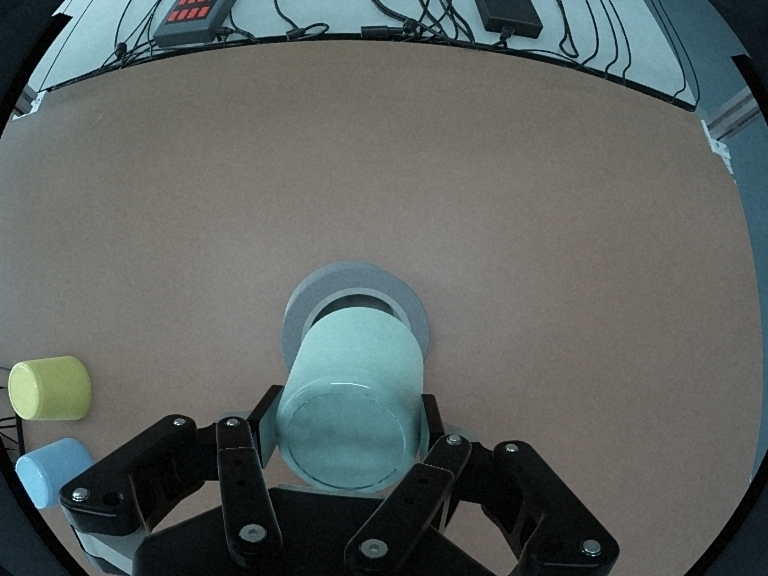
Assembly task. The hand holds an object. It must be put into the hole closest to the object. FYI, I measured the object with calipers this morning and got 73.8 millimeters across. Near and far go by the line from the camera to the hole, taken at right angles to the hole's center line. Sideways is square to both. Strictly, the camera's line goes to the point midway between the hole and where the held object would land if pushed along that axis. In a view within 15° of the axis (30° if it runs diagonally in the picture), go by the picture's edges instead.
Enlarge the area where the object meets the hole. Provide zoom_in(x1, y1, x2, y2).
zoom_in(210, 200, 510, 500)
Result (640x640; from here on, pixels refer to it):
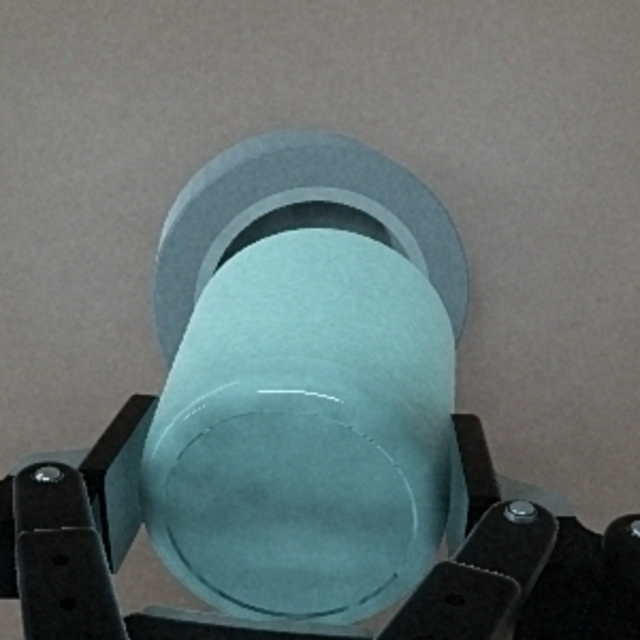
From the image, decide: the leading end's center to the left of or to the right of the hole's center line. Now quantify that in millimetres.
5.0 mm left
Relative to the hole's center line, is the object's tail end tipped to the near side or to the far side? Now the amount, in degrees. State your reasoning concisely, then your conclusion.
Leading end at [320, 359]
50 mm back along its center line: [303, 444]
If it were straight, that would be at [355, 446]
The difference has a component of 18.4 px to the near side
At about 3.96 px/mm, that's 18.4 / 3.96 = 4.6 mm
Its tail end leans asin(4.6 / 50) = 5° that way, so its leading end points to the far side
Answer: 5° to the near side
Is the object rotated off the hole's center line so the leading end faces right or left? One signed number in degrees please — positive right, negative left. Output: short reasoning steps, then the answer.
Leading end at [320, 359]
50 mm back along its center line: [303, 444]
If it were straight, that would be at [355, 446]
The difference has a component of 46.9 px left
At about 4.62 px/mm, that's 46.9 / 4.62 = 10.2 mm
Its tail end leans asin(10.2 / 50) = 12° that way, so its leading end points right
Answer: +12
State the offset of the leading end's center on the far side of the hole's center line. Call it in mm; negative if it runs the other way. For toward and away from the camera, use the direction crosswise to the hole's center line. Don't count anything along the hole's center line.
-7.6
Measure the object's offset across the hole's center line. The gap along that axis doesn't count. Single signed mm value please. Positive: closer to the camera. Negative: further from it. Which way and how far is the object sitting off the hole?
7.6
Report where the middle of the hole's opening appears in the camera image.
[314, 304]
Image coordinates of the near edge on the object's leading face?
[271, 235]
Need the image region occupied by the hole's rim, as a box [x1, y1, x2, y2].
[208, 200, 417, 400]
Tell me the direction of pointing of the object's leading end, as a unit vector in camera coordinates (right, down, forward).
[0.01, -0.17, 0.99]
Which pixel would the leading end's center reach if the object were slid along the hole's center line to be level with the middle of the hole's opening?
[293, 291]
